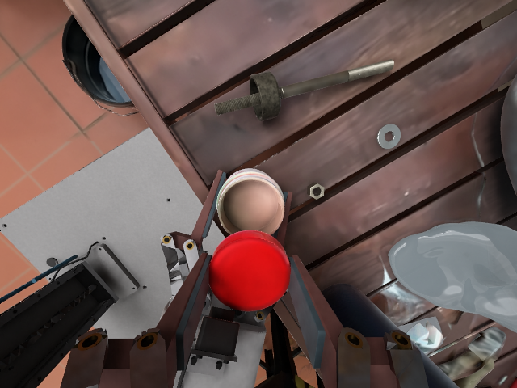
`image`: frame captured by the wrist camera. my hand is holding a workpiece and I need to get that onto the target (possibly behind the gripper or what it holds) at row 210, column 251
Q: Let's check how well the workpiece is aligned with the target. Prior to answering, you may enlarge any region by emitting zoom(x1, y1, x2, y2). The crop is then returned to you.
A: zoom(100, 100, 360, 360)
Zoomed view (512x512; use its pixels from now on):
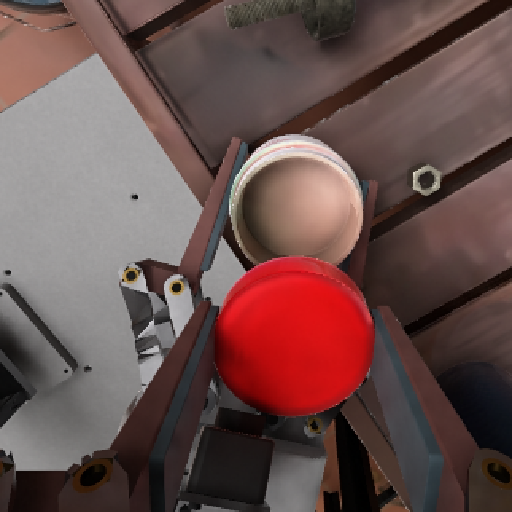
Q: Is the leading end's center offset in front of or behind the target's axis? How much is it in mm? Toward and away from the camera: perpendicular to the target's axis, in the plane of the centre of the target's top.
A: 38.0 mm behind
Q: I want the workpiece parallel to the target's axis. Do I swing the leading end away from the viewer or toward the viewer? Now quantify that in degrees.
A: 0.6 degrees away
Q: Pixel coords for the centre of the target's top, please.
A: (298, 218)
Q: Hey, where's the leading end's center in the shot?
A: (294, 326)
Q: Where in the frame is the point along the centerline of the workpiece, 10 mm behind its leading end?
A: (295, 343)
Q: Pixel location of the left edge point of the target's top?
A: (231, 222)
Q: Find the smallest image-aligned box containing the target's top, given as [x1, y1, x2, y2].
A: [231, 152, 362, 279]
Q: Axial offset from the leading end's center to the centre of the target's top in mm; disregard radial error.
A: 12.3 mm
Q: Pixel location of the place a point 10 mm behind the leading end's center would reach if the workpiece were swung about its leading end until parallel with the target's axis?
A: (295, 342)
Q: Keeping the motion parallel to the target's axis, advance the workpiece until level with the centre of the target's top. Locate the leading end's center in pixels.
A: (294, 308)
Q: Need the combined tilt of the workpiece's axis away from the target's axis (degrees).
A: 0.7
